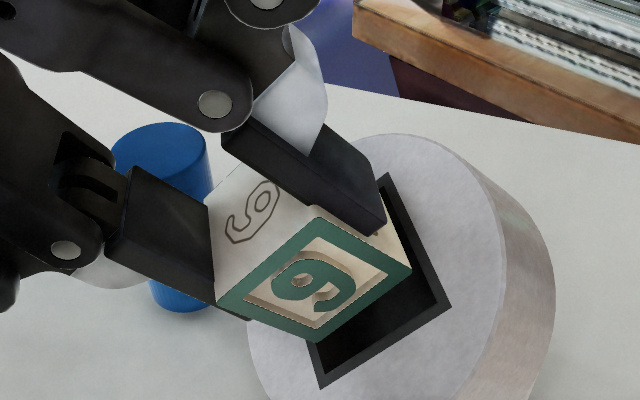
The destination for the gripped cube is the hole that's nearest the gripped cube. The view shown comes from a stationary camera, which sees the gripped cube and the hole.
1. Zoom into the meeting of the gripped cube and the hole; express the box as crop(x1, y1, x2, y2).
crop(230, 60, 570, 400)
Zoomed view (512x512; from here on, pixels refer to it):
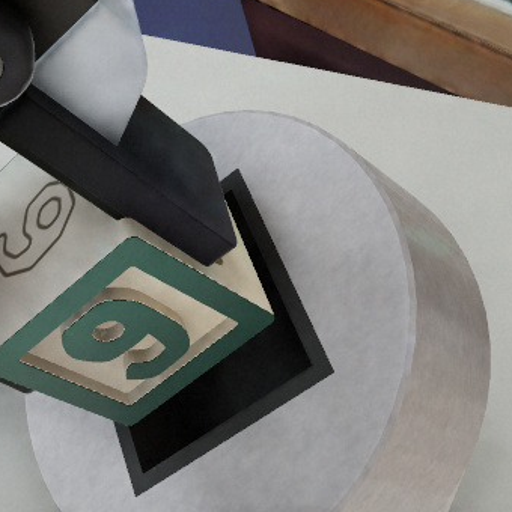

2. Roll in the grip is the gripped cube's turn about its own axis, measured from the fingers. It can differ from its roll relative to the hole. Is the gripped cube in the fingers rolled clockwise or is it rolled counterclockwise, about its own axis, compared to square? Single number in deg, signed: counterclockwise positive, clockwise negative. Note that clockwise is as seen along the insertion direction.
2

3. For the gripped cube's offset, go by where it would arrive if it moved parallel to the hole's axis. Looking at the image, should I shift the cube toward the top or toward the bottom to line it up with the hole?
Shift it toward the bottom of the image.

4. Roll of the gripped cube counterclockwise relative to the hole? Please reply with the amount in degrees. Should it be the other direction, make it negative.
2

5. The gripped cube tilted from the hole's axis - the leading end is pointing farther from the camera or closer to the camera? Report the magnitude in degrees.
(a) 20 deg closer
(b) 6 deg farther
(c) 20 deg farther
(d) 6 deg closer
d

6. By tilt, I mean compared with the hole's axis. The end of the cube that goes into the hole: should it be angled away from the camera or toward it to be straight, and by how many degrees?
Away from the camera, 6°

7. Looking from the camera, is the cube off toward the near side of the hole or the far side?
Far side

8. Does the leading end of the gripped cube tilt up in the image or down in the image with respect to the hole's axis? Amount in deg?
Down, 5 deg

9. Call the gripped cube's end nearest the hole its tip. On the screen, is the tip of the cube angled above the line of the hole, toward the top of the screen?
No

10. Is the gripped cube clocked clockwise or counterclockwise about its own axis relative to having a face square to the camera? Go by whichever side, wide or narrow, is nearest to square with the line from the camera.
Clockwise

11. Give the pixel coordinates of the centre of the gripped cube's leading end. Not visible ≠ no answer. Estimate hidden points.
[175, 298]

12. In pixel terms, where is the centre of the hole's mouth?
[188, 328]

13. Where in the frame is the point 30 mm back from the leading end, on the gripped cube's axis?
[34, 222]

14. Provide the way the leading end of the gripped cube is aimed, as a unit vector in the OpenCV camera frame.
[0.68, 0.41, 0.62]

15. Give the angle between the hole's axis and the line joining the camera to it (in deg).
39 deg

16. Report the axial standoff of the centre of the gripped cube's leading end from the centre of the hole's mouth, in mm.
3.9 mm

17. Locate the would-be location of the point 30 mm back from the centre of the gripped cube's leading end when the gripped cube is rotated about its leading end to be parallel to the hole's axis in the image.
[40, 242]

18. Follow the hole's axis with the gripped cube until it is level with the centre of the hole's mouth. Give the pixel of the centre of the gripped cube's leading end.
[190, 304]
